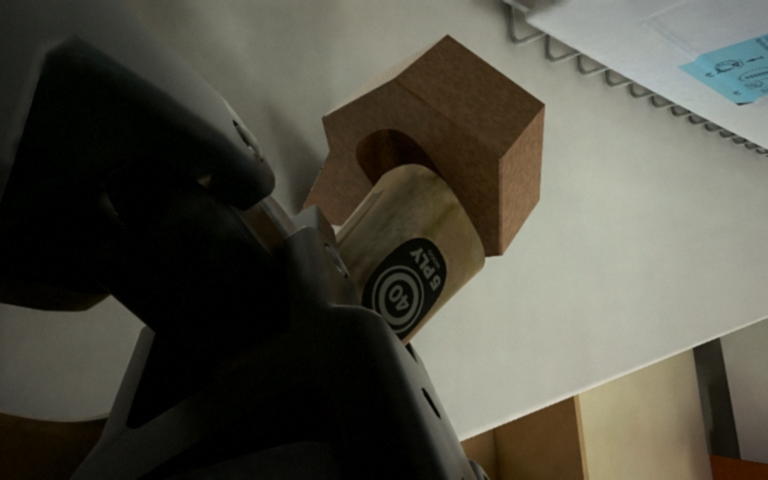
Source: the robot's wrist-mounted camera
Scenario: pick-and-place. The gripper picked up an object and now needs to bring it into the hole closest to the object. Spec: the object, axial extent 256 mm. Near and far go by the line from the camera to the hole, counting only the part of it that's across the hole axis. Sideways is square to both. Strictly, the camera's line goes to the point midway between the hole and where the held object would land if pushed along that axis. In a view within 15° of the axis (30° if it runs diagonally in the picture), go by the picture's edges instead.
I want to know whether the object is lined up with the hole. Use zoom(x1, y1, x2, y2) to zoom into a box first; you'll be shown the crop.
zoom(300, 30, 620, 350)
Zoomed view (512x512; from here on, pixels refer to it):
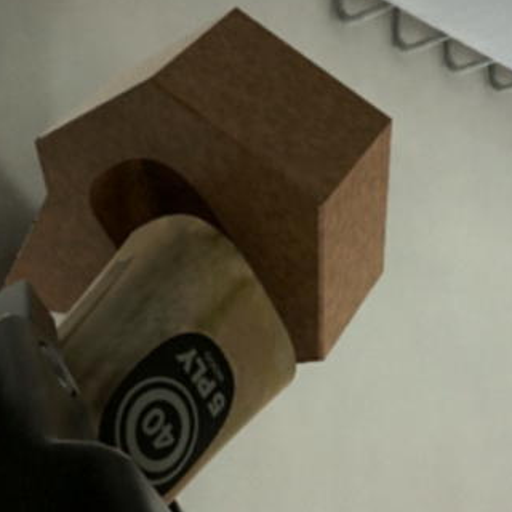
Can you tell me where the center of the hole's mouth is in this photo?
[174, 250]
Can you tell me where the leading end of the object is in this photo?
[216, 304]
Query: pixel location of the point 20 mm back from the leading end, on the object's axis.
[144, 379]
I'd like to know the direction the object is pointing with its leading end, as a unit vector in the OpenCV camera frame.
[0.58, -0.56, 0.59]
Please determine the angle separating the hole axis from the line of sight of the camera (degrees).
50 degrees
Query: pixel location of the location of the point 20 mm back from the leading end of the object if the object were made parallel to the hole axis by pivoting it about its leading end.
[149, 386]
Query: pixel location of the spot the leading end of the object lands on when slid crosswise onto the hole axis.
[147, 279]
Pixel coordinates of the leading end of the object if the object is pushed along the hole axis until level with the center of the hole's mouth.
[242, 274]
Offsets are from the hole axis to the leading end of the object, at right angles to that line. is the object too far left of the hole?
no
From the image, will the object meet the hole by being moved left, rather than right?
Yes
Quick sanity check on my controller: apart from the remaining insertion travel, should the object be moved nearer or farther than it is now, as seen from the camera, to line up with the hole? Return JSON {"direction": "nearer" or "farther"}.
{"direction": "farther"}
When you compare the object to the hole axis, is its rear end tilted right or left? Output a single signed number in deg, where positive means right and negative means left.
-3
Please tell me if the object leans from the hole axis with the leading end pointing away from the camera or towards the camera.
Away
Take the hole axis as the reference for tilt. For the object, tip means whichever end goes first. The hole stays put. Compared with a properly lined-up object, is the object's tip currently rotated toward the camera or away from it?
The tip is rotated 2° away from the camera.
